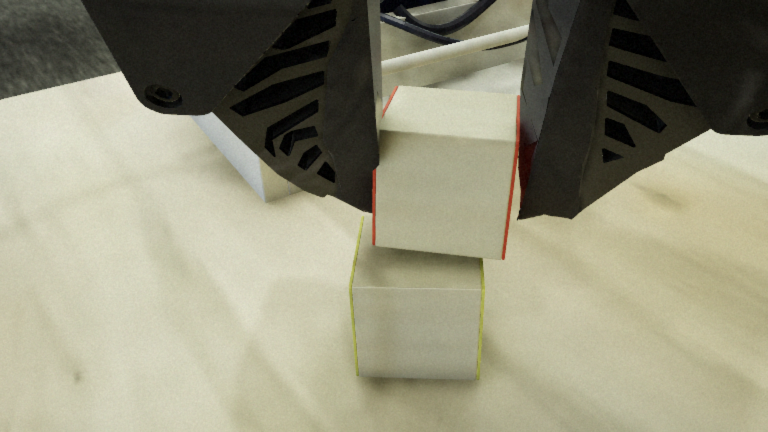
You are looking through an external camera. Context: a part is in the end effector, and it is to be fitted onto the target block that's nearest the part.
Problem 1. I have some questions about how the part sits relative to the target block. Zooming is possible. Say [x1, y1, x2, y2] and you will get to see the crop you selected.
[290, 10, 610, 330]
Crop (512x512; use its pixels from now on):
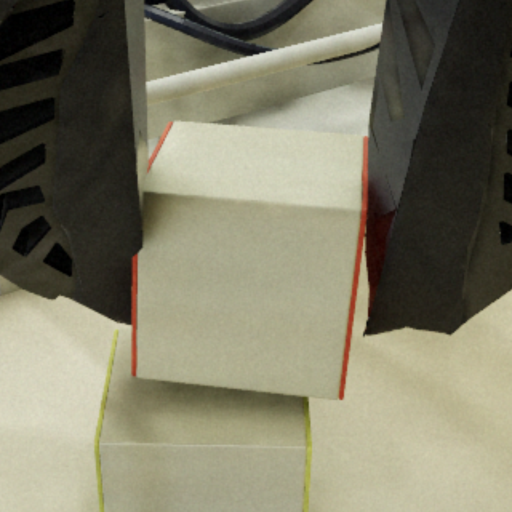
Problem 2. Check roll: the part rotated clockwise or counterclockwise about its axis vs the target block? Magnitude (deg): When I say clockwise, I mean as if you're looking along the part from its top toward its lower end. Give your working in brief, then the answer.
Across its lower end, its midline runs from (149, 329) to (345, 350)
Matched to the target block, that would run from (148, 334) to (345, 344)
So it's rolled about 6° clockwise
Answer: 6° clockwise
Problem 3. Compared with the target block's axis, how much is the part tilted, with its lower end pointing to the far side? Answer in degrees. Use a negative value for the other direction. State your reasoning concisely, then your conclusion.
If it were straight, the part would be seen about 56° from end-on
It's seen about 60° from end-on
Its top leans 60 - 56 = 4° to the far side, so its lower end points to the near side
Answer: -4
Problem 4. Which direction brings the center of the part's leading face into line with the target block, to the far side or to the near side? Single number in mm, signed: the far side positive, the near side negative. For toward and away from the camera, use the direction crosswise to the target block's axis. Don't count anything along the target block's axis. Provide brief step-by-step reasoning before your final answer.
Lower end at (246, 339), target block at (205, 382)
Gap along the axis ≈ 2.6 mm
Pushed straight on, it lands at (245, 353)
Its miss has a component of 28.8 px to the far side
Scale that way ≈ 3.85 px/mm
Offset = 28.8 / 3.85 = 7.5 mm
Answer: -7.5
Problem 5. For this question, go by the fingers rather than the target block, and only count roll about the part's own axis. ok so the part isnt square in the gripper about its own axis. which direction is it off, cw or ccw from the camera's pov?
cw
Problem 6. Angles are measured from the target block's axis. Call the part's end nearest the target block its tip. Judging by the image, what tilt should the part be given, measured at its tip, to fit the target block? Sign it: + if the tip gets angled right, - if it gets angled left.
3°
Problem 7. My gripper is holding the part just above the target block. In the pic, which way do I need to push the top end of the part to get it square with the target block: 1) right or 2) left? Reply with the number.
2
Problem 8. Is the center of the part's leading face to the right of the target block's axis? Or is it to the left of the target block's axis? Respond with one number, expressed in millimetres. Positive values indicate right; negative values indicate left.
+6.1
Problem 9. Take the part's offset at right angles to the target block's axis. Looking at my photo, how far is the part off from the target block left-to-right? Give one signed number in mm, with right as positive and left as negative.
+6.1 mm
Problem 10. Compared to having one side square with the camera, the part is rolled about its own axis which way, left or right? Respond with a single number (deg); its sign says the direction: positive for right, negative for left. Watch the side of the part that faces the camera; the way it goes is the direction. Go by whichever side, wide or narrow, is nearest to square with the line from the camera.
-4
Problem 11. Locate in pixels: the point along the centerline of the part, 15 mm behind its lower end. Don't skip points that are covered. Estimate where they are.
(252, 250)
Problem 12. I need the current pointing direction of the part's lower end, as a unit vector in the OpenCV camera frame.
[-0.02, 0.87, 0.50]
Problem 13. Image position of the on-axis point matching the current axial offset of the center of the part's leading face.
(205, 367)
